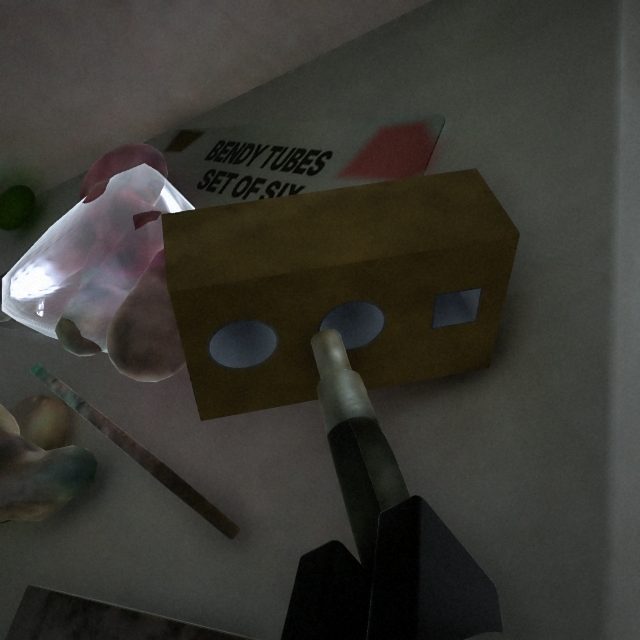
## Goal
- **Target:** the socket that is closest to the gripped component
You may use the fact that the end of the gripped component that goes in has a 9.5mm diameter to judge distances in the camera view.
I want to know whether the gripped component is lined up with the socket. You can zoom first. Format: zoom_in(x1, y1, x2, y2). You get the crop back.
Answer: zoom_in(210, 250, 430, 470)
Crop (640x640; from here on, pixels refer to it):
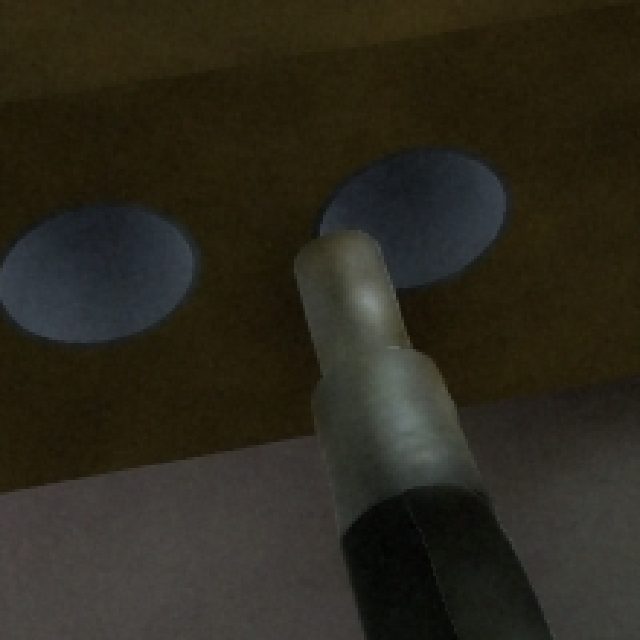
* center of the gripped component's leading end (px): (335, 255)
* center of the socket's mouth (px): (413, 222)
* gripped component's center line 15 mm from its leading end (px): (392, 432)
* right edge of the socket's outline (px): (504, 193)
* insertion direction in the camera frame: [-0.21, -0.69, 0.69]
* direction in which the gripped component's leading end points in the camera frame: [-0.23, -0.73, 0.64]
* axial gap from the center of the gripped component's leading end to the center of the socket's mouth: 4.4 mm
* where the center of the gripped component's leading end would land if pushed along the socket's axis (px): (322, 211)
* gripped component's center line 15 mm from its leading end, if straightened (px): (386, 424)
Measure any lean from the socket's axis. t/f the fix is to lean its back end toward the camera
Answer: true
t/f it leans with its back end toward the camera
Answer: false
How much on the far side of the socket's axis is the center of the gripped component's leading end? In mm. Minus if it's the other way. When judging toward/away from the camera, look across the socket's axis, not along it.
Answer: -4.1
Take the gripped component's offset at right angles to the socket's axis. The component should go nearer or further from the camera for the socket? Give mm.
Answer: Further, 4.1 mm.
